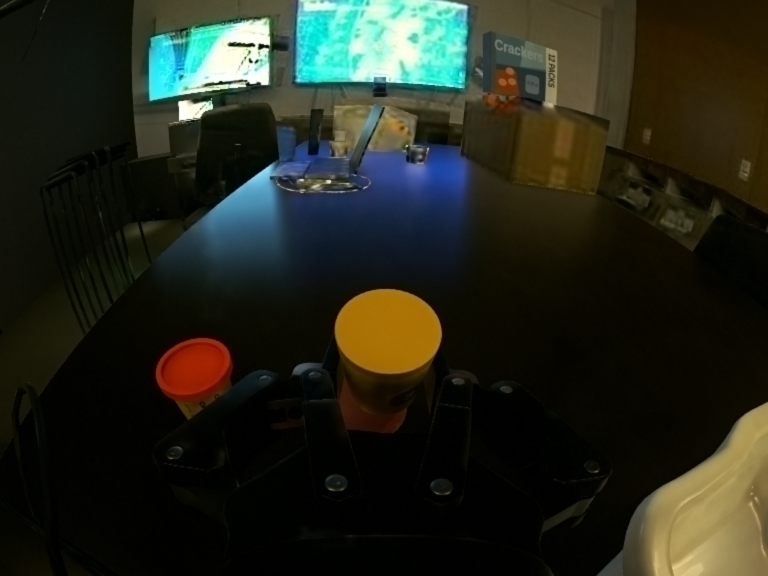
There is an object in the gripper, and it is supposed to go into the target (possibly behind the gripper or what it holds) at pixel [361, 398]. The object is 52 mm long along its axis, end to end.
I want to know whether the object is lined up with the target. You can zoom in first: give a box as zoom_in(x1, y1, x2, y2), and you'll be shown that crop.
zoom_in(260, 290, 480, 510)
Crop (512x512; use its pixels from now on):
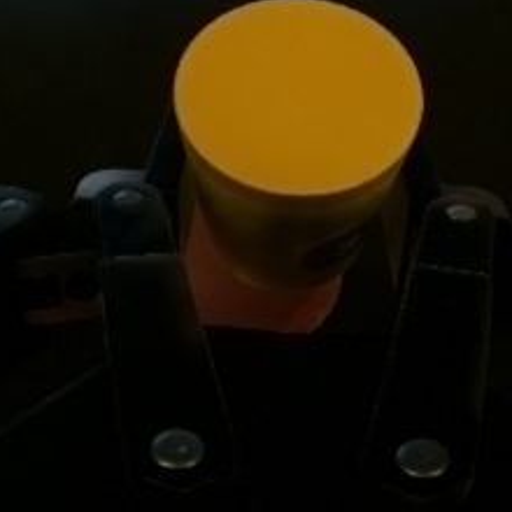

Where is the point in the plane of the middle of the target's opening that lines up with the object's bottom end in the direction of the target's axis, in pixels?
[283, 257]

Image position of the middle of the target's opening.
[235, 251]

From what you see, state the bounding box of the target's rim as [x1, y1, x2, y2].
[144, 187, 326, 325]

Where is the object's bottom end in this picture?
[286, 221]

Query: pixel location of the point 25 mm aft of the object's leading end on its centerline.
[291, 165]

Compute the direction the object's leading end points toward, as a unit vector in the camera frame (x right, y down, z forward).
[-0.05, 0.70, 0.71]

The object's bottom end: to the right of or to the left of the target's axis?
right

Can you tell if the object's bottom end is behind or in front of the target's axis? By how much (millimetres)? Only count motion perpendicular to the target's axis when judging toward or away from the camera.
in front, 2 mm

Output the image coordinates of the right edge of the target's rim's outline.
[327, 254]

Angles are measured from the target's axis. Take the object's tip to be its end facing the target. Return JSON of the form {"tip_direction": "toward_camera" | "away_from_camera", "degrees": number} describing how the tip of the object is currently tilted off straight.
{"tip_direction": "away_from_camera", "degrees": 14}

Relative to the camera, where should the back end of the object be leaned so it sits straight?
Away from the camera

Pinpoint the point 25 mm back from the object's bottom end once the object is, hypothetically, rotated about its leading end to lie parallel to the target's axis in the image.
[291, 143]

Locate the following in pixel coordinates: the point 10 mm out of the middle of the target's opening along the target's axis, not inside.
[235, 224]
